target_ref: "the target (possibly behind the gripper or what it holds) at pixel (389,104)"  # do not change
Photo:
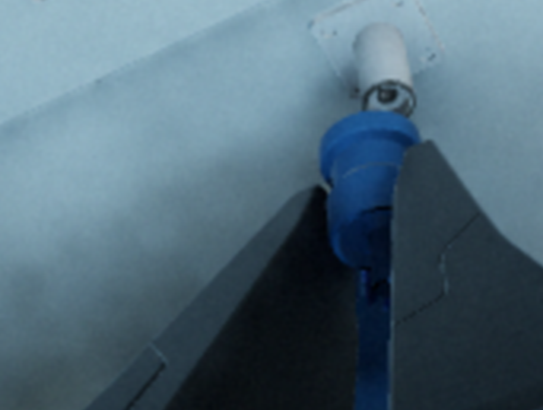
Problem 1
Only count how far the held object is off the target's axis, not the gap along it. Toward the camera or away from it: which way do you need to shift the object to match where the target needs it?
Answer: Away
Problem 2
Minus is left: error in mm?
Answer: -4 mm
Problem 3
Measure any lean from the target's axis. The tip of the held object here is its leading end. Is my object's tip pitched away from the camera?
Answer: No.
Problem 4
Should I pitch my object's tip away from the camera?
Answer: Yes.
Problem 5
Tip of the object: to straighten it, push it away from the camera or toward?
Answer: Away
